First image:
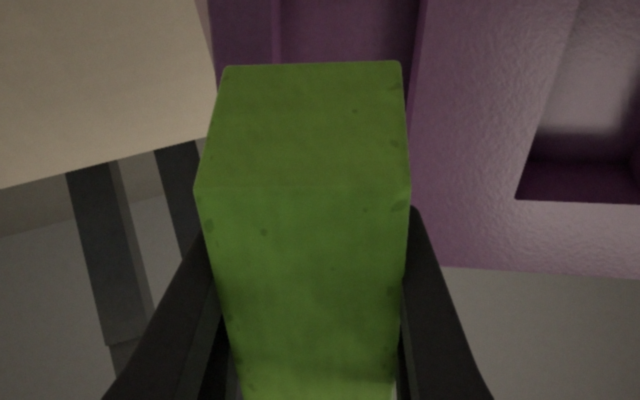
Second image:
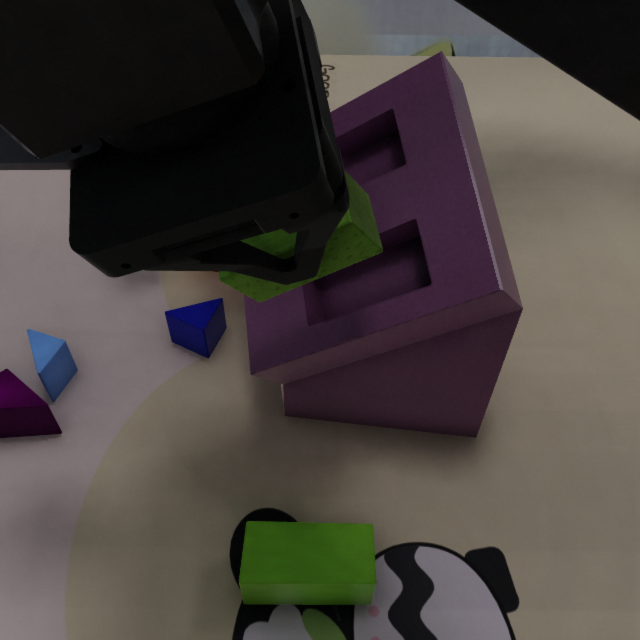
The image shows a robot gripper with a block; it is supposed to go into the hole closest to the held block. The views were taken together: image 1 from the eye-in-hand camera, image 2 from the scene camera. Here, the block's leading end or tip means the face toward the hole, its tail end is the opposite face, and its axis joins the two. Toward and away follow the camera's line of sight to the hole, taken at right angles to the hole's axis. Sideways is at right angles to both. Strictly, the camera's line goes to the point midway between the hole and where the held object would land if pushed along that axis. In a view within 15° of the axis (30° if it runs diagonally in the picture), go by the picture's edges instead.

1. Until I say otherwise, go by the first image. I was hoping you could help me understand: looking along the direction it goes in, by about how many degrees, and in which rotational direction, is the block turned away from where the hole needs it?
3° counterclockwise

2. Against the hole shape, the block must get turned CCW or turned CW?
CW

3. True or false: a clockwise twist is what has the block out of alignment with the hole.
False

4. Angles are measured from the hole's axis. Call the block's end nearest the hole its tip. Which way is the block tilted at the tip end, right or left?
Left

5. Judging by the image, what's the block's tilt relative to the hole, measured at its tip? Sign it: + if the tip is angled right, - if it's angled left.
-2°

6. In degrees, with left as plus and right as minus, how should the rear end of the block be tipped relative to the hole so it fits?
+2°

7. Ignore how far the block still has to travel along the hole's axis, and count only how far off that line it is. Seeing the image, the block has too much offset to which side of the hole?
The left

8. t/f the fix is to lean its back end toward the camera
true

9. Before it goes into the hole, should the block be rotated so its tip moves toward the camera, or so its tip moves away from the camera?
It should be rotated so its tip moves away from the camera.

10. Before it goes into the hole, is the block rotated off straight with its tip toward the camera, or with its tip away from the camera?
It's rotated with its tip toward the camera.
